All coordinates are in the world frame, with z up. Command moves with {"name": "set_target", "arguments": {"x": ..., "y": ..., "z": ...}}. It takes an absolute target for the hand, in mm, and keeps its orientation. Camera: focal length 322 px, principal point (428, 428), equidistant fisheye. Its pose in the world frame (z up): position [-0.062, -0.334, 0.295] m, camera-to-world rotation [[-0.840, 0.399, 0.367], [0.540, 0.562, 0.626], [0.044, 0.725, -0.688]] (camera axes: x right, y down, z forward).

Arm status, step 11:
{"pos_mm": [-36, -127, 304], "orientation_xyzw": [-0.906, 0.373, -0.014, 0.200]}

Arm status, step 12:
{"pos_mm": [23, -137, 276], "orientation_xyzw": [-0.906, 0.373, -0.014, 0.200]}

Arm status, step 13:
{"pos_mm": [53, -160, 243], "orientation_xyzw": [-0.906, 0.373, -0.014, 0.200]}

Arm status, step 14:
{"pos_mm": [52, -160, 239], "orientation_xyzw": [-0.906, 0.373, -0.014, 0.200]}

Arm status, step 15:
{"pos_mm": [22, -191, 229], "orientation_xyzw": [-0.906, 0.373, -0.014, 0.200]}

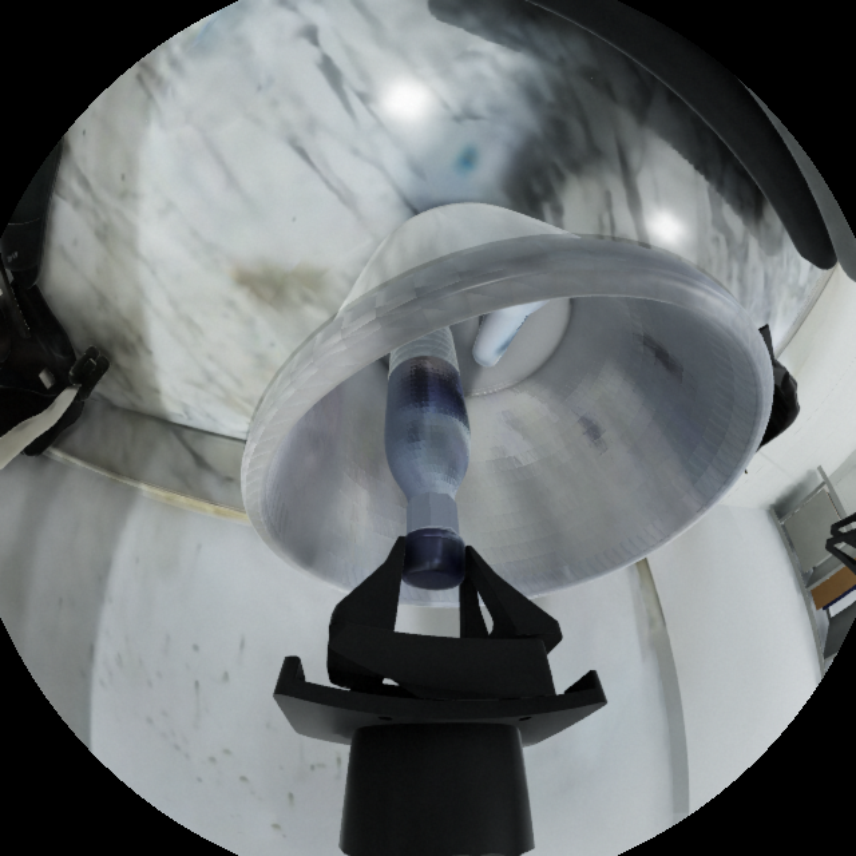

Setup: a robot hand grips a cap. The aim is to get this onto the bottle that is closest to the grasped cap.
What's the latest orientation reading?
[-0.906, 0.373, -0.014, 0.200]

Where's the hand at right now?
[22, -191, 229]

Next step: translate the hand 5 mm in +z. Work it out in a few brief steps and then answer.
Now at [22, -191, 229]
Move by [0, 0, 5]
x: 22 + 0 = 22
y: -191 + 0 = -191
z: 229 + 5 = 234
=> {"name": "set_target", "arguments": {"x": 22, "y": -191, "z": 234}}
